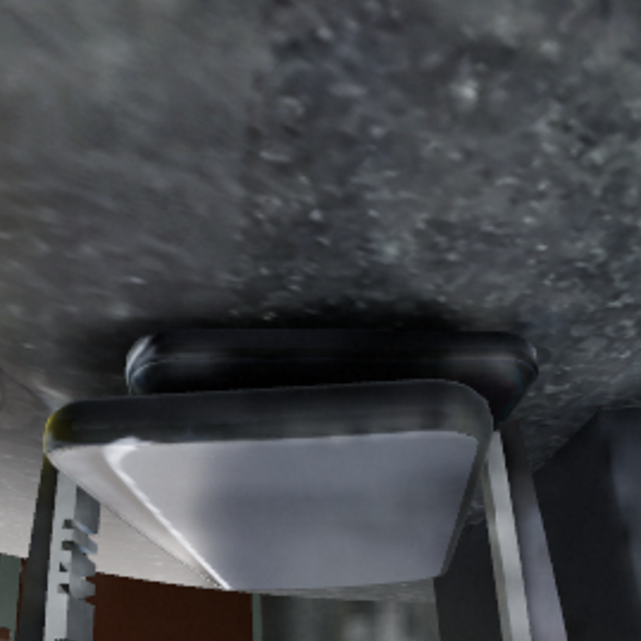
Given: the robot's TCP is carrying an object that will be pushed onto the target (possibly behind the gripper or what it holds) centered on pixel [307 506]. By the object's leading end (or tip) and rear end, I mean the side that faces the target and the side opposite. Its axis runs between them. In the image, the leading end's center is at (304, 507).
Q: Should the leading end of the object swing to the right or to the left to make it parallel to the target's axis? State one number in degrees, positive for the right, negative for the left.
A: -1

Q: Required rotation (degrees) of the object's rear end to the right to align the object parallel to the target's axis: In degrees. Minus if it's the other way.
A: +1

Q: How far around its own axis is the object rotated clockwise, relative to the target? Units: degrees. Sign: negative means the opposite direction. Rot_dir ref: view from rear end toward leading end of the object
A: -12

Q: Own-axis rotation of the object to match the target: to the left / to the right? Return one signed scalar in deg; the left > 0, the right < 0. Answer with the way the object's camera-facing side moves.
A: -12

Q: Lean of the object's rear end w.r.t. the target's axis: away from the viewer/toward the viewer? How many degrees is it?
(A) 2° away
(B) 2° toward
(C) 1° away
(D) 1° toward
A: A

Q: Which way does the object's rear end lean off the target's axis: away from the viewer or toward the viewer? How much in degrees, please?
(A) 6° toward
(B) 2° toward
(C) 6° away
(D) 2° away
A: D

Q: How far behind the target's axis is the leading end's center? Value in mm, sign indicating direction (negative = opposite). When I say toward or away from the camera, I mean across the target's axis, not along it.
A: -13

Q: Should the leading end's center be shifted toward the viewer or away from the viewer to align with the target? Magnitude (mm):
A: 13 mm away

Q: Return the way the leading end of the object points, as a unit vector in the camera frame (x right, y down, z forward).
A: [-0.05, -0.77, 0.64]

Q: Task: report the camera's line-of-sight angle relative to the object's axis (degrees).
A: 75

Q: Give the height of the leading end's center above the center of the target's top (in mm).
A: 4

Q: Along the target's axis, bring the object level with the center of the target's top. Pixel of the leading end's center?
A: (303, 491)
